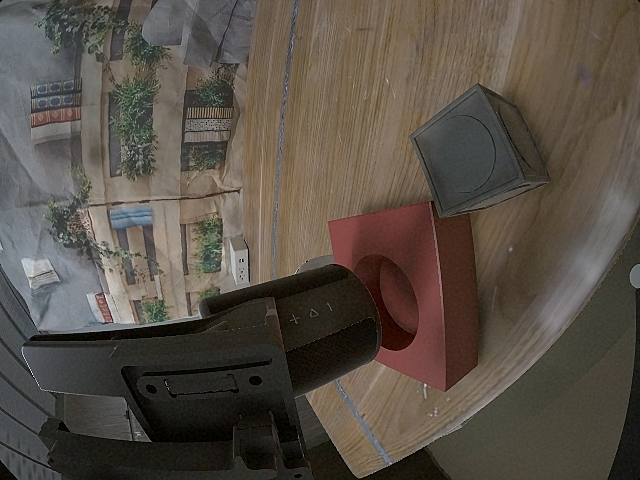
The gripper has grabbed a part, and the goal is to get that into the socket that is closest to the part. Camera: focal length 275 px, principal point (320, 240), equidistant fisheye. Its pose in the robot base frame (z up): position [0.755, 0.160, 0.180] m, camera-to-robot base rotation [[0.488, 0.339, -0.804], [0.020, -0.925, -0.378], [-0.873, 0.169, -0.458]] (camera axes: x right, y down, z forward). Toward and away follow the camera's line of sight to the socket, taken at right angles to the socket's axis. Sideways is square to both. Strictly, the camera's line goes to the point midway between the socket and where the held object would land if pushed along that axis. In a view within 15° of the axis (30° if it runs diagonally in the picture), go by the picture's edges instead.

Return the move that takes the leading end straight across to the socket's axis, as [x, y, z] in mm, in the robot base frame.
[-0.1, -2.3, 0.0]

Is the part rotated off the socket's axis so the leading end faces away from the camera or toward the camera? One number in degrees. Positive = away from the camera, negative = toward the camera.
1.8

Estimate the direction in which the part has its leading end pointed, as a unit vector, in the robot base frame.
[-0.05, 0.01, -1.00]

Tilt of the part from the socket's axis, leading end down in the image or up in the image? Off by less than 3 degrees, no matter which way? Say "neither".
neither

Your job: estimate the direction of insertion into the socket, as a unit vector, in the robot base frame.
[0.00, 0.00, -1.00]

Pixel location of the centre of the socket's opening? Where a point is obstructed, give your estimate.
(381, 303)

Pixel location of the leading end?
(347, 314)

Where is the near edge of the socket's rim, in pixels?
(414, 290)

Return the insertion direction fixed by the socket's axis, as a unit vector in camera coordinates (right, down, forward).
[0.87, -0.17, 0.46]

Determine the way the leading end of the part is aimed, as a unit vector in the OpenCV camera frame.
[0.85, -0.19, 0.50]

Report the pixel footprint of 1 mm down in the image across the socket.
1.2

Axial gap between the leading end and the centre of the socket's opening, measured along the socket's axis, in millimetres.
34 mm

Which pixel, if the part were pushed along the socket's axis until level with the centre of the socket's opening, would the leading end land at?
(381, 301)
